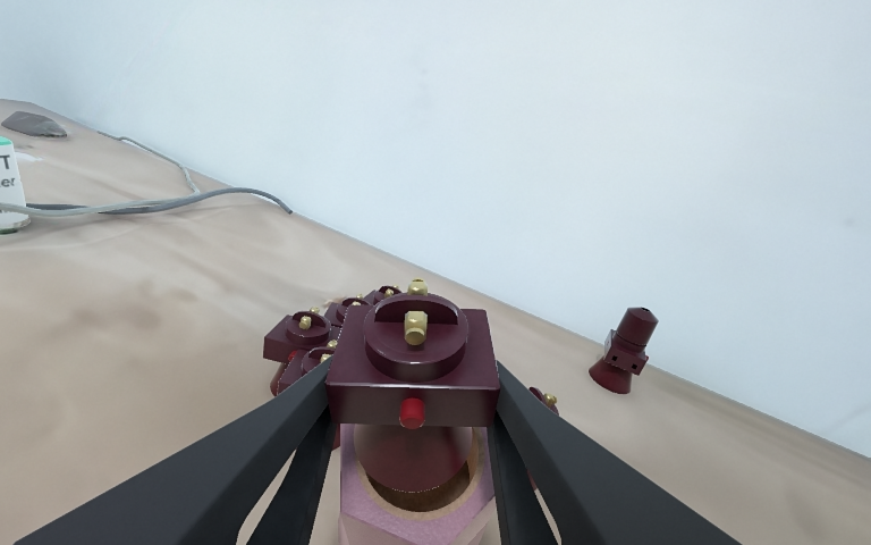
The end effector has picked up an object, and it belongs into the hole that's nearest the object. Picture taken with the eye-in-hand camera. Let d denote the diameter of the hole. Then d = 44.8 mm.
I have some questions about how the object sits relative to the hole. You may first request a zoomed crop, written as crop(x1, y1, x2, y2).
crop(210, 185, 570, 545)
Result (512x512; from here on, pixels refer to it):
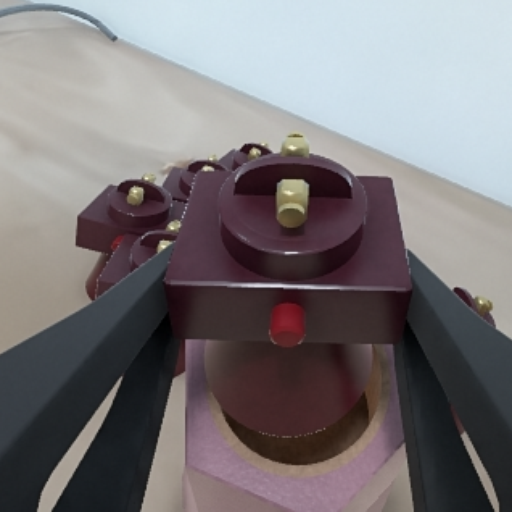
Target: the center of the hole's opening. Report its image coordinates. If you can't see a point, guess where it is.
[299, 370]
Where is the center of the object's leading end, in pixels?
[289, 348]
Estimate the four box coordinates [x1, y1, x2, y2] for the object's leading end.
[204, 280, 372, 438]
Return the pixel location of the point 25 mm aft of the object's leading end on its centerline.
[290, 288]
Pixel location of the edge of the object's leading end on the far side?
[295, 280]
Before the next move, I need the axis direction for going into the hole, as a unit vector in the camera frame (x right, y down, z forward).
[-0.07, 0.77, 0.64]
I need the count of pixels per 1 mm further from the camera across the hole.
3.7
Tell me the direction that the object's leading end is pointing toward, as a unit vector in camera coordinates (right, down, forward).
[-0.05, 0.82, 0.57]
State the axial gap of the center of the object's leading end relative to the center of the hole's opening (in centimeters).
0.8
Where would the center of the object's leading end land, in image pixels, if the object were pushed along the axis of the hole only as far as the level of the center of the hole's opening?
[288, 362]
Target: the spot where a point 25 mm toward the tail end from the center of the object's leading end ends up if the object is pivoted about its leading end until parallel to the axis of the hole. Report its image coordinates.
[292, 296]
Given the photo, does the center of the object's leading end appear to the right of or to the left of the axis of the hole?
Left
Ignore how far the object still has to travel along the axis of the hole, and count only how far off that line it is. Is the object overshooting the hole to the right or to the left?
left
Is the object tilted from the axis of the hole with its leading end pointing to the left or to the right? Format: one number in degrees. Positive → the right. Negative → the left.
1
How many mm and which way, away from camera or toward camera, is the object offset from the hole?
2 mm away from the camera.
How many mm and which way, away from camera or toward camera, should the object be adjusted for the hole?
2 mm toward the camera.
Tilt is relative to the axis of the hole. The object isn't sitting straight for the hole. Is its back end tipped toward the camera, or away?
Away
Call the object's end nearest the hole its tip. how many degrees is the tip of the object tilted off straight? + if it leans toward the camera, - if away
+5°
